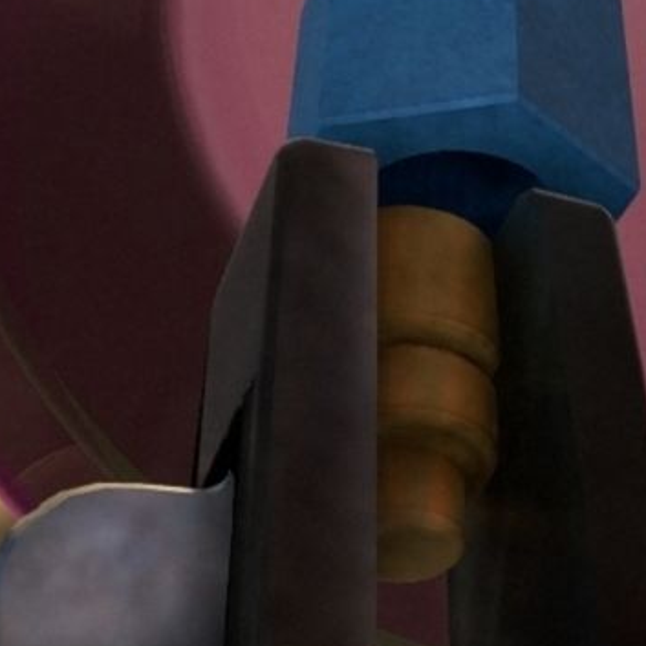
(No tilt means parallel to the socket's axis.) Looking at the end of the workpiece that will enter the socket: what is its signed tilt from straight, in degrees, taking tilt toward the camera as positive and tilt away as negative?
-8°

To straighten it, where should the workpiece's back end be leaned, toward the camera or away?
It should be leaned away from the camera.

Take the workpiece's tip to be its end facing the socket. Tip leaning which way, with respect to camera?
Away from the camera.

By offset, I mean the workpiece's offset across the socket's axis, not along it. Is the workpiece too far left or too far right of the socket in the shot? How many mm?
Left, 3.9 mm

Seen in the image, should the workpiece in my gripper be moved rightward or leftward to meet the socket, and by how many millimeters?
Rightward, 3.9 mm

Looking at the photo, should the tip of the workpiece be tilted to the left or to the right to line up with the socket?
To the right.
